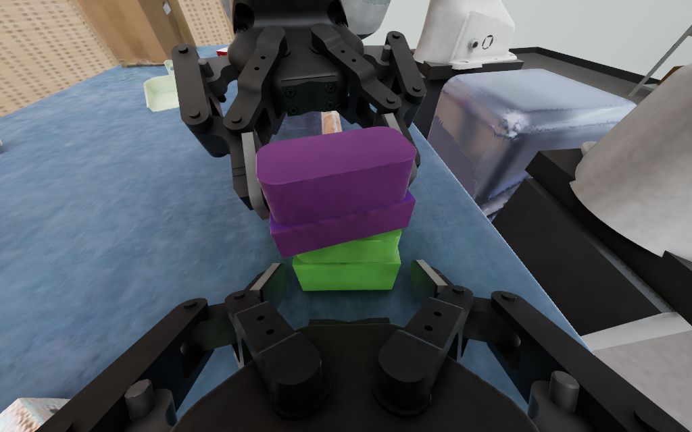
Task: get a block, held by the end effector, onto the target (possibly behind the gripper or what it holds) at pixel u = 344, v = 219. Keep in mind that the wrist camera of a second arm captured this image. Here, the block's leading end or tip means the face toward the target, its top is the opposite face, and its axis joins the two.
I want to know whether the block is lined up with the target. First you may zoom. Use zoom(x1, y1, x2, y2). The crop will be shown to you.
zoom(230, 110, 450, 330)
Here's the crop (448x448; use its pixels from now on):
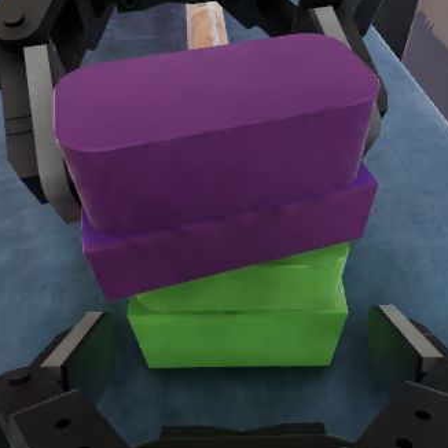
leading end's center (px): (225, 222)
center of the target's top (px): (233, 223)
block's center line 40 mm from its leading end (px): (217, 86)
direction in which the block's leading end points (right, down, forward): [0.02, 0.68, 0.73]
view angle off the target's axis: 41°
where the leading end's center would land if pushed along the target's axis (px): (226, 229)

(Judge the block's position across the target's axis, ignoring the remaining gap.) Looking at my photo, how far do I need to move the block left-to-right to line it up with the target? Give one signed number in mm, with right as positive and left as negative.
+2 mm

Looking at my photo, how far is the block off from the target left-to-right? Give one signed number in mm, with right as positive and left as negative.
-2 mm

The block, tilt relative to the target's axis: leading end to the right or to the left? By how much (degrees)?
0°

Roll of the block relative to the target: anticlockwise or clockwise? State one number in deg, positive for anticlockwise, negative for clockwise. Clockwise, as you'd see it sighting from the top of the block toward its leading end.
16

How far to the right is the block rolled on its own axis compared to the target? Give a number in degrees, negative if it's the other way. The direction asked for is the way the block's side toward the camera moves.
16

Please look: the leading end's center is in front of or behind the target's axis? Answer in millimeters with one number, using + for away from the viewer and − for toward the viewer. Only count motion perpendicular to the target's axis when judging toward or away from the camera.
-2

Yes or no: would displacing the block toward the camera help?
No

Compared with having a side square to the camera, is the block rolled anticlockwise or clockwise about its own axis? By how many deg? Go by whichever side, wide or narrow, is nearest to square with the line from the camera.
anticlockwise, 12°
